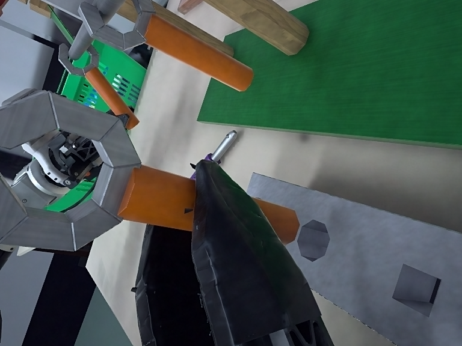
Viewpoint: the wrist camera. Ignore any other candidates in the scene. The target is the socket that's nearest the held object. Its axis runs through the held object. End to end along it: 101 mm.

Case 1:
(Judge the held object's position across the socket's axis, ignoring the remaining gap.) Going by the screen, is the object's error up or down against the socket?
The error is up on the screen.
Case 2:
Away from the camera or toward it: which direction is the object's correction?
Away from the camera.
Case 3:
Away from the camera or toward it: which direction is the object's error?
Toward the camera.
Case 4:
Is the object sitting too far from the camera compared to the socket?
No
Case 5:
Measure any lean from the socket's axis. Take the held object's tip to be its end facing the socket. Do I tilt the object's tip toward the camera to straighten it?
Yes.
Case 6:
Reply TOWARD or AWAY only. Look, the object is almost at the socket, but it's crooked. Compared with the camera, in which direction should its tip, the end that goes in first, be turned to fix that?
TOWARD
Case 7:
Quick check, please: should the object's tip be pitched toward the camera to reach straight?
Yes
